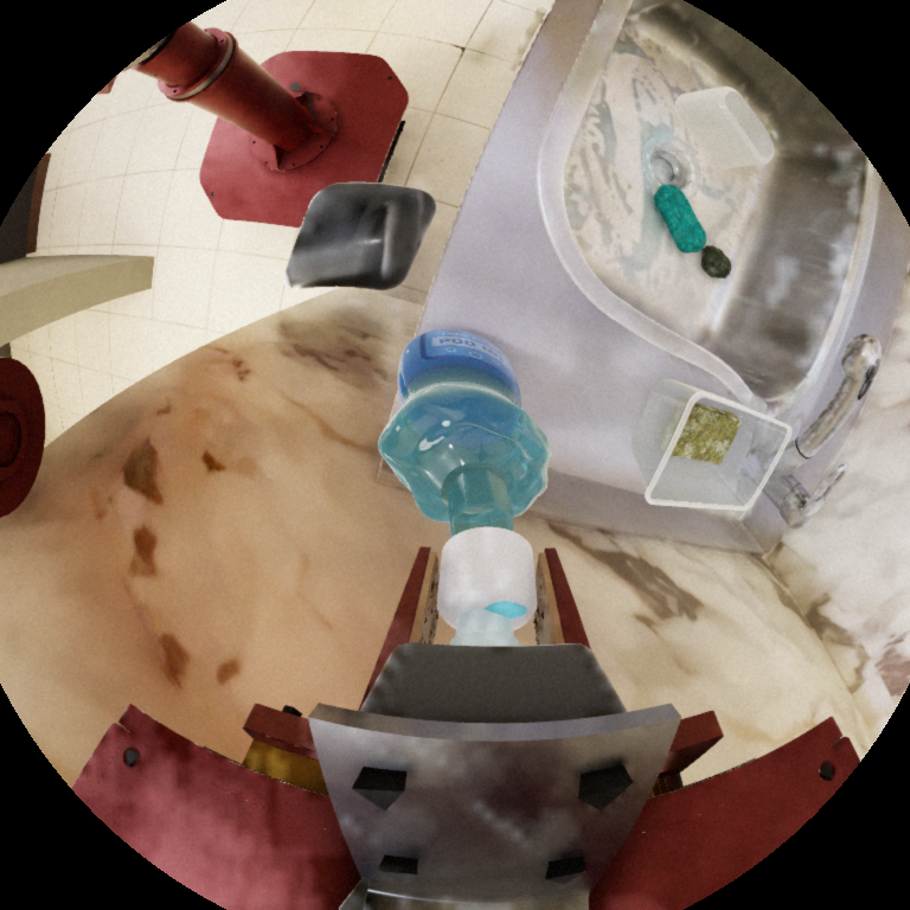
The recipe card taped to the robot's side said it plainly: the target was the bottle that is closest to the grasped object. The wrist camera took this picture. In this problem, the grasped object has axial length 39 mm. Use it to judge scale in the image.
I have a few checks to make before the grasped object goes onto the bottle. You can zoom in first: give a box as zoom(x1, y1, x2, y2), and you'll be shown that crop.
zoom(370, 440, 570, 640)
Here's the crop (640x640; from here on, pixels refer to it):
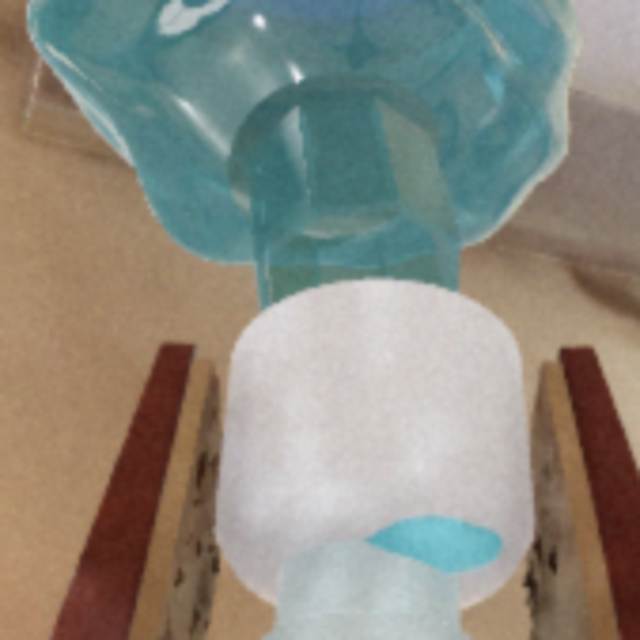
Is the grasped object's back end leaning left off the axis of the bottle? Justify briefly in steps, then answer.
Leading end at (375, 375)
30 mm back along its center line: (373, 631)
If it were straight, that would be at (415, 619)
The difference has a component of 44.0 px left
At about 11.2 px/mm, that's 44.0 / 11.2 = 3.9 mm
Its back end leans asin(3.9 / 30) = 7° that way, so its leading end points right
So: Yes
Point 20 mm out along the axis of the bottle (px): (380, 413)
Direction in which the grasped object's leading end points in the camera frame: [0.06, -0.59, 0.81]
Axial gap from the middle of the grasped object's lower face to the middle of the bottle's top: 15.1 mm
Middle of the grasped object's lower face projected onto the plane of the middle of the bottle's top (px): (359, 279)
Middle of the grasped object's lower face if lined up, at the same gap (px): (375, 378)
